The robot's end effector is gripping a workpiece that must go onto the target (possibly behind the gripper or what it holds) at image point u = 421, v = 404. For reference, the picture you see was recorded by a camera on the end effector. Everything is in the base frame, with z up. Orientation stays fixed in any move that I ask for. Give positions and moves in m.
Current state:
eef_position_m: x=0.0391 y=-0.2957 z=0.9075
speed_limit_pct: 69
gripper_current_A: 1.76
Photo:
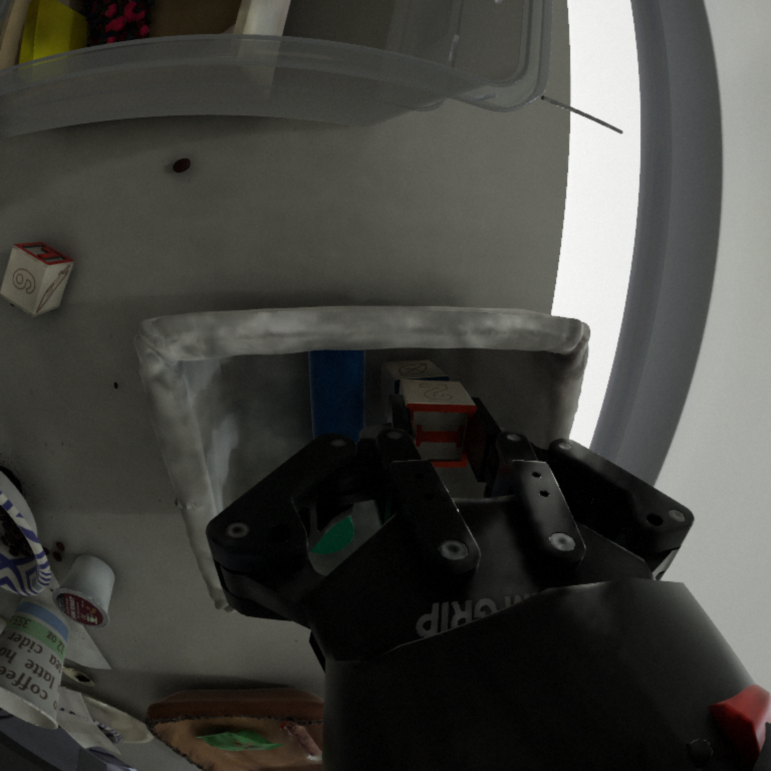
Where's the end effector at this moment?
x=0.0391 y=-0.2957 z=0.9075
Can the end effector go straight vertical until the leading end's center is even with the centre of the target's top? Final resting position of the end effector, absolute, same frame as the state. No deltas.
x=0.0391 y=-0.2957 z=0.8934
